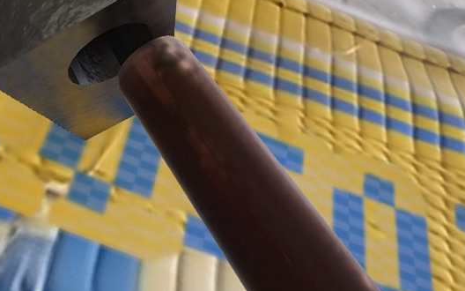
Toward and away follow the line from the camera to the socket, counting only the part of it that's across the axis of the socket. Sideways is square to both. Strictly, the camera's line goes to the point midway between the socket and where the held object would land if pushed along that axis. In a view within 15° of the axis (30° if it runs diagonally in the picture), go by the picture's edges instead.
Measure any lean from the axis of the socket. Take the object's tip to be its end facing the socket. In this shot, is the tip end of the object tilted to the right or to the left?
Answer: It's tilted to the left.

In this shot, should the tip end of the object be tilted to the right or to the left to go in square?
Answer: It should be tilted to the right.

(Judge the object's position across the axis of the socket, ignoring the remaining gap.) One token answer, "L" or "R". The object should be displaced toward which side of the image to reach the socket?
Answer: L

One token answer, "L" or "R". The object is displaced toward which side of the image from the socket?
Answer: R

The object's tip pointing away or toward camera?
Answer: away

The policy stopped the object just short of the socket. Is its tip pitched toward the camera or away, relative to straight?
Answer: Its tip is pitched away from the camera.

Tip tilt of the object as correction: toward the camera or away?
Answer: As correction, the tip should be tilted 4° toward the camera.

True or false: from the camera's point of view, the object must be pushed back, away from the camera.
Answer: False

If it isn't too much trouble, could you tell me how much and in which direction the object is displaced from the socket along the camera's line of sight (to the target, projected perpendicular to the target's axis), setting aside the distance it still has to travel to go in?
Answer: 8.0 mm away from the camera
